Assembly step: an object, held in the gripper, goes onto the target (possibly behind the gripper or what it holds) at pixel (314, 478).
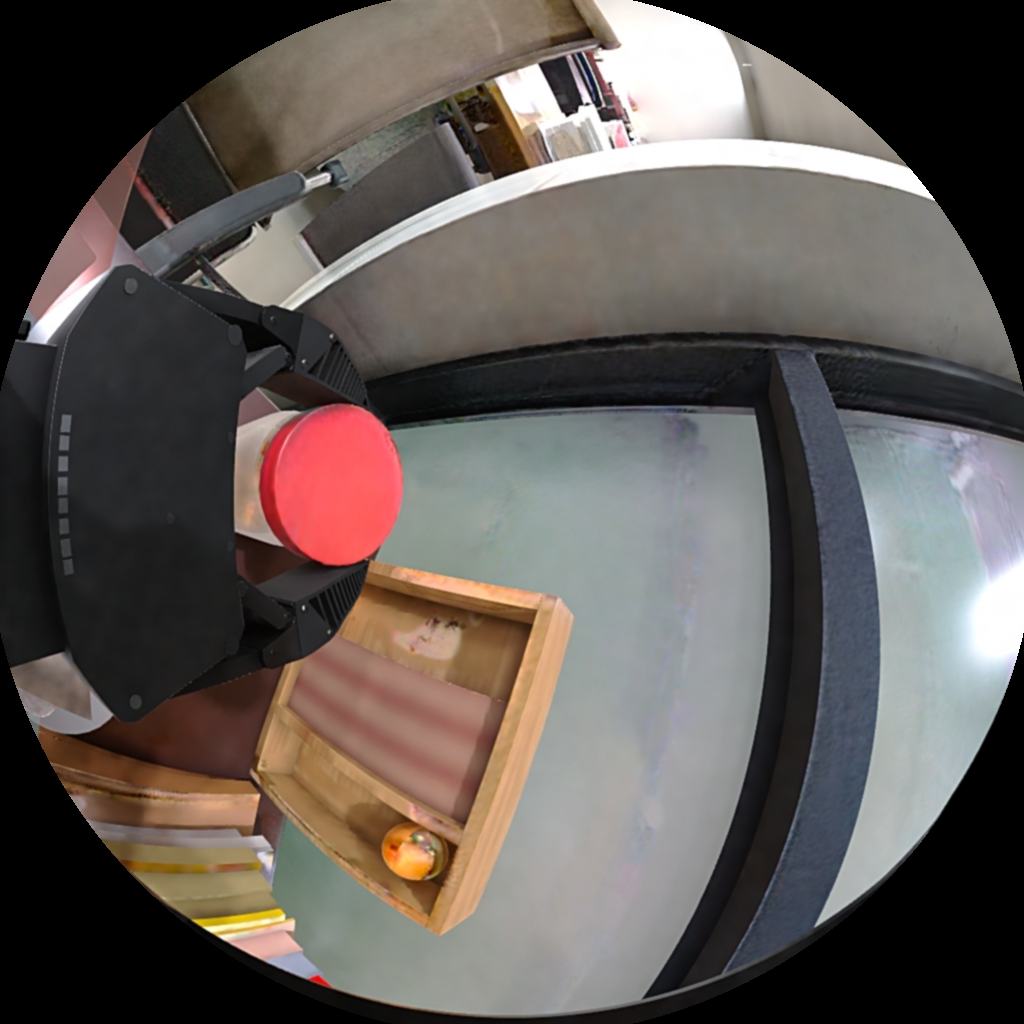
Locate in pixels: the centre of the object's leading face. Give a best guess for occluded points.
(328, 484)
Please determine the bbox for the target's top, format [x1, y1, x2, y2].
[254, 411, 364, 545]
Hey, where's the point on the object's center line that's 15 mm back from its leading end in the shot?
(346, 484)
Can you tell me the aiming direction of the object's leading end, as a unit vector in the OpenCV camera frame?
[-0.88, -0.06, 0.47]
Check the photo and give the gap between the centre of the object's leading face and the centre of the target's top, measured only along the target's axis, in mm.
7 mm
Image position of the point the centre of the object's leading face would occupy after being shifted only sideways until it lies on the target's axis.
(321, 477)
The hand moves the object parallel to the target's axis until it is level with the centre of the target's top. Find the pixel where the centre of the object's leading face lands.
(320, 484)
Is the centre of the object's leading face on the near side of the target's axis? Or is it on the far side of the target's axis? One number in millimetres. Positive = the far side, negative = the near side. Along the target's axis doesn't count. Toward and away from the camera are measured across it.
4
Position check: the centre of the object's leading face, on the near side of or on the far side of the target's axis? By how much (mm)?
far side, 4 mm
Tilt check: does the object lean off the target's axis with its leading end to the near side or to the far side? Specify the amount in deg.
0°
